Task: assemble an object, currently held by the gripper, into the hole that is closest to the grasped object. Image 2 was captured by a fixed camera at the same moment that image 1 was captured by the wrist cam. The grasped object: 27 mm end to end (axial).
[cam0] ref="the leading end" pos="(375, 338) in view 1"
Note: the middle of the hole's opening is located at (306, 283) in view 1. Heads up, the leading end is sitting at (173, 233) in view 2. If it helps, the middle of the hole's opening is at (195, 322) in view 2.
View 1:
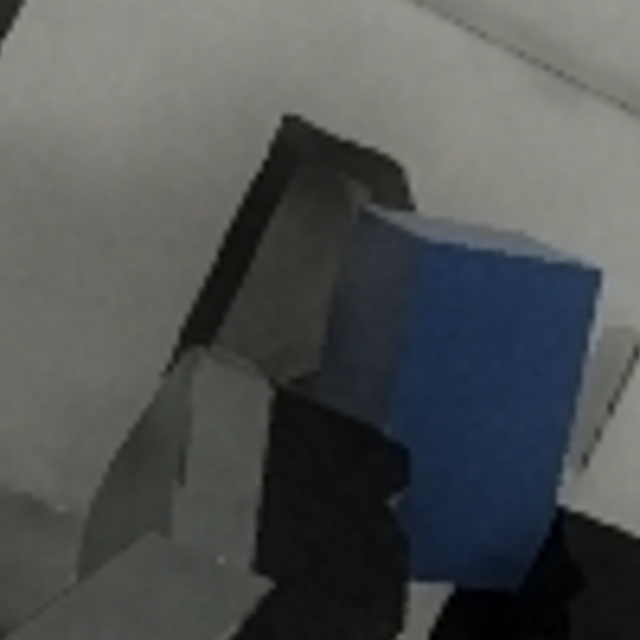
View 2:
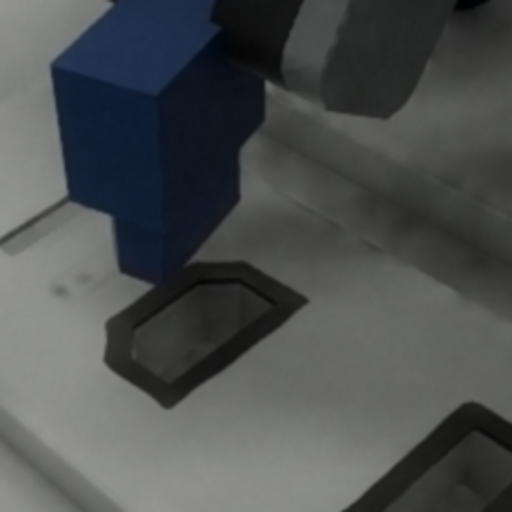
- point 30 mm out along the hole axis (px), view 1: (394, 360)
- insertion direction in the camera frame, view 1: [-0.23, -0.08, 0.97]
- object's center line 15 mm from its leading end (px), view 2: (166, 123)
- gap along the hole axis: 11.1 mm
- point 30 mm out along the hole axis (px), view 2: (189, 110)
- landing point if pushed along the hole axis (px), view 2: (177, 302)
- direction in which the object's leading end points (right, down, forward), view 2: [0.10, 0.64, 0.76]

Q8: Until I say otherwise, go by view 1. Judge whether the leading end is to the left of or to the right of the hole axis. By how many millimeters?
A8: right, 3.2 mm

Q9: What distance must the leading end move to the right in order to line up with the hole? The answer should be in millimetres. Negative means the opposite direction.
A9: -3.2
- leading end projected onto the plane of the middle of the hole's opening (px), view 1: (344, 312)

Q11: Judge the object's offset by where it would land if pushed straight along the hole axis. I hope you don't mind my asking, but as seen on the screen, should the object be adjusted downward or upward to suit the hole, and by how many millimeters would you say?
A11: Upward, 2.6 mm
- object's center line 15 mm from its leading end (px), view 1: (429, 381)

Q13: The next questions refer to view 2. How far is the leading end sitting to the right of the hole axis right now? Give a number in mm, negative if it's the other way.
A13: -2.1

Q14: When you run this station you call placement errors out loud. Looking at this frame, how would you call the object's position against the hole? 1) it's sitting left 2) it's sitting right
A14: 1
